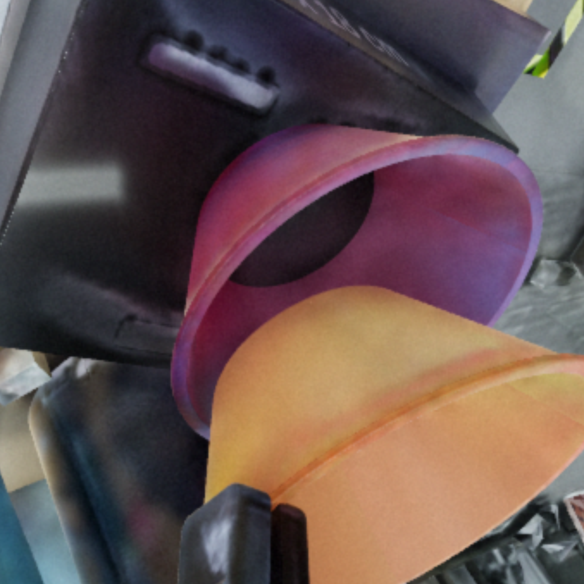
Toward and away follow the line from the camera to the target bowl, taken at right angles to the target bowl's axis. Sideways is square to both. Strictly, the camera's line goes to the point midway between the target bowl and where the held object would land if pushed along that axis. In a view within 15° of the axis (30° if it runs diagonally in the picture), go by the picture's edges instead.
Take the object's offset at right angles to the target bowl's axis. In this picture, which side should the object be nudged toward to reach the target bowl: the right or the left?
It should be nudged toward the right.
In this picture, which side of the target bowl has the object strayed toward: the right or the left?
It has strayed toward the left.
